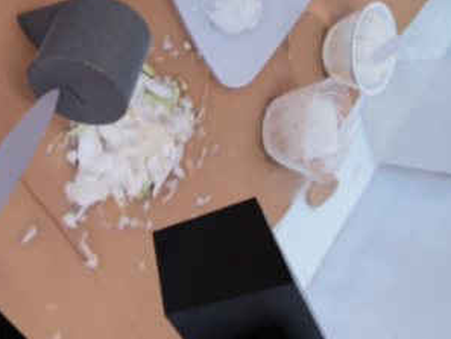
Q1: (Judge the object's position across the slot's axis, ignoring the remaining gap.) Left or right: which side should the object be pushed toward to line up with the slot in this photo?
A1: right
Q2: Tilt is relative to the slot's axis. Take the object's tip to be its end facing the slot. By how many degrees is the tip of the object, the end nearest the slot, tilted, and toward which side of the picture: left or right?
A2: 7° to the right
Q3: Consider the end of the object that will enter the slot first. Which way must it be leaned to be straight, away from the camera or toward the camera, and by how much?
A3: Toward the camera, 6°
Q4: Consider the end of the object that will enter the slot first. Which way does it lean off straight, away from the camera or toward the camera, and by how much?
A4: Away from the camera, 6°
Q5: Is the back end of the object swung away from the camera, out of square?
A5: No
